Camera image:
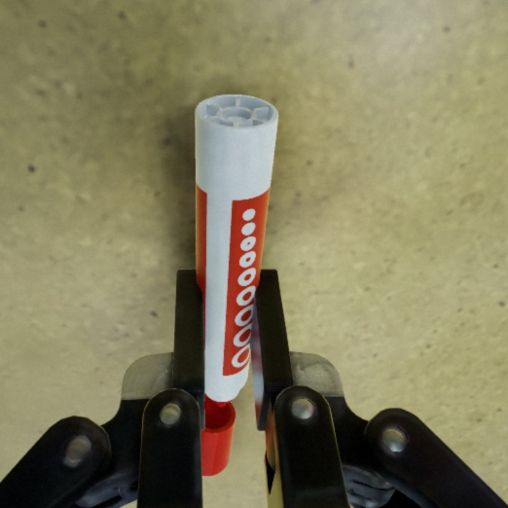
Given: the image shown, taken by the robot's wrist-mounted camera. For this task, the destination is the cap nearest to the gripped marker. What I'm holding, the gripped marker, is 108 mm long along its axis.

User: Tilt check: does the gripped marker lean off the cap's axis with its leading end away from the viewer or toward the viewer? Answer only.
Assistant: Away
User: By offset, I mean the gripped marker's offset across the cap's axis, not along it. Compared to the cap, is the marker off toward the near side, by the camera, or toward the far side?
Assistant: Toward the near side, 2.5 mm.
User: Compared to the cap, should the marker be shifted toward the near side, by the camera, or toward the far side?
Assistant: Toward the far side, 2.5 mm.
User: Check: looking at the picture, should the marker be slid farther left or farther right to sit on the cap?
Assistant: Farther left
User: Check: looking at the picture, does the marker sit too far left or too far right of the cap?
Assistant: Too far right
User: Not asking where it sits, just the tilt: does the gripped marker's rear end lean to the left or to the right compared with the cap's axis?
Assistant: Left
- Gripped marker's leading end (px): (220, 403)
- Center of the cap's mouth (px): (212, 412)
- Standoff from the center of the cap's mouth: 8.6 mm
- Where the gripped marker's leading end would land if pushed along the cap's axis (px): (218, 419)
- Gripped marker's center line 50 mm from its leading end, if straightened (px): (240, 287)
